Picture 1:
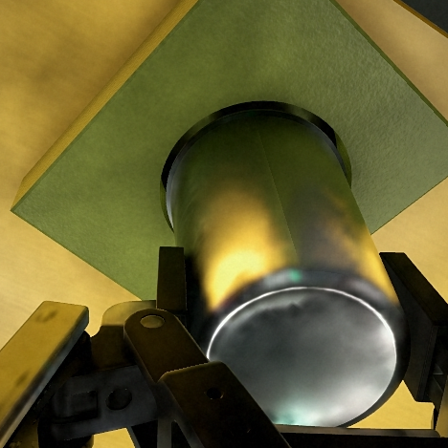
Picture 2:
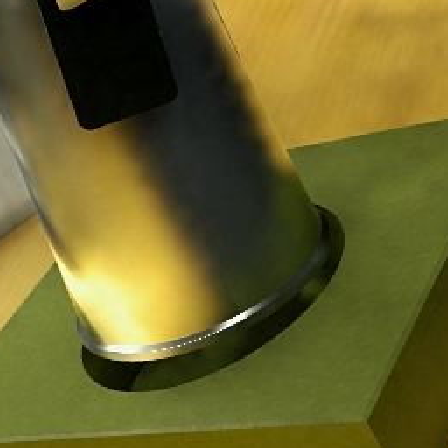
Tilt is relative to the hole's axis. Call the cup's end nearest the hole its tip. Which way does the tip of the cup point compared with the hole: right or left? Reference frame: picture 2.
Left
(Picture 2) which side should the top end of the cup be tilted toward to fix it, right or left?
left
